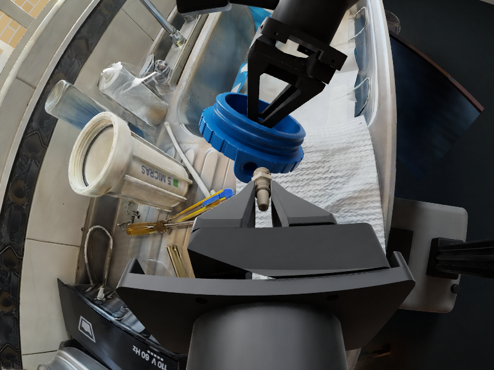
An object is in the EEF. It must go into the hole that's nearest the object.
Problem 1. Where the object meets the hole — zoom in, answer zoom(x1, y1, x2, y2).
zoom(210, 120, 310, 220)
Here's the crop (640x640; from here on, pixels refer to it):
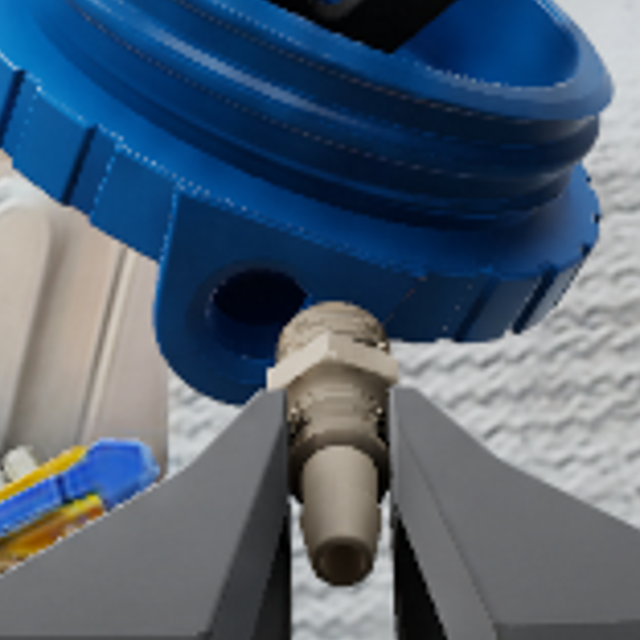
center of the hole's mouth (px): (260, 323)
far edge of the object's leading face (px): (335, 402)
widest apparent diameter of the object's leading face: 114 px
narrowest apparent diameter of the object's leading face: 102 px
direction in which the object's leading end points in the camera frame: [0.03, -0.47, 0.88]
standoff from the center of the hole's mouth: 17.8 mm
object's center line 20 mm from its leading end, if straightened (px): (343, 455)
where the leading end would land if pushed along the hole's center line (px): (326, 274)
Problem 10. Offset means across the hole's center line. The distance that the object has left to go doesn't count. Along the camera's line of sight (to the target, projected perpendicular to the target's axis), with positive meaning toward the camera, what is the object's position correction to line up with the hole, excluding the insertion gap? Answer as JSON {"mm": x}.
{"mm": -6.7}
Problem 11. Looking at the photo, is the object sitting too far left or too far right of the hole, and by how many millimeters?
Too far right, 8.8 mm
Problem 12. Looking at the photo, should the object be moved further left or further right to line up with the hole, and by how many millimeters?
Further left, 8.8 mm
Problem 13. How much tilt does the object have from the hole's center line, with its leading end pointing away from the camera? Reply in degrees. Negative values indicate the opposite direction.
8
